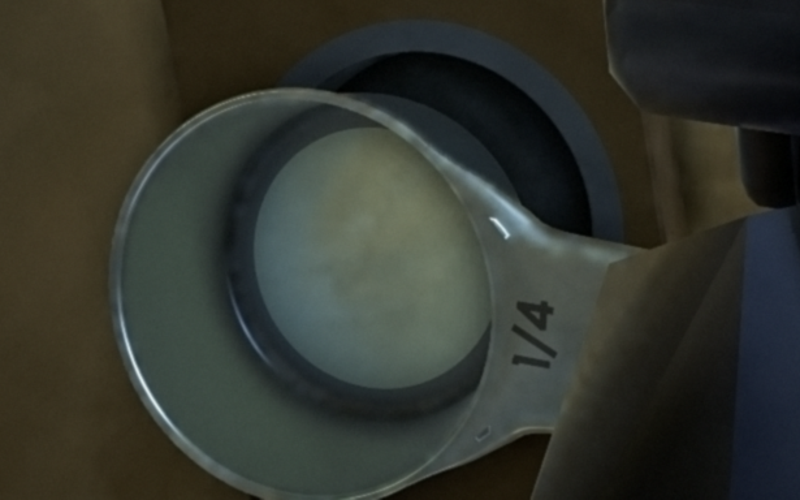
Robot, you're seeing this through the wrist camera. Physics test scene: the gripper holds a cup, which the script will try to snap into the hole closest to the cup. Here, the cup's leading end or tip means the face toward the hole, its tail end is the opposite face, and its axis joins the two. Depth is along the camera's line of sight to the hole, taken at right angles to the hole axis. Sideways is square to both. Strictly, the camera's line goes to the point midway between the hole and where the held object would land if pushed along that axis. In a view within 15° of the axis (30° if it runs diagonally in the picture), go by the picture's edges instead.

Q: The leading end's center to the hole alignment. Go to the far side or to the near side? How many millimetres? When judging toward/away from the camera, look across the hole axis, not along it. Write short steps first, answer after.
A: Leading end at [377, 258], hole at [420, 229]
Gap along the axis ≈ 0.2 mm
Pushed straight in, it lands at [377, 257]
Its miss has a component of 50.9 px to the far side
Scale that way ≈ 5.71 px/mm
Offset = 50.9 / 5.71 = 8.9 mm
So: 8.9 mm to the near side

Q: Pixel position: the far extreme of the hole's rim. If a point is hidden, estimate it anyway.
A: [280, 304]

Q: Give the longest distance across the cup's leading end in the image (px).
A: 330

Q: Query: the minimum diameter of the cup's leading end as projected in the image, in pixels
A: 301

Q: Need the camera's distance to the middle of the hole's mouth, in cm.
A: 17.8 cm

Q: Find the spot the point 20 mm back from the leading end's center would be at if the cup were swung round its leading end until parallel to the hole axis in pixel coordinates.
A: [315, 291]
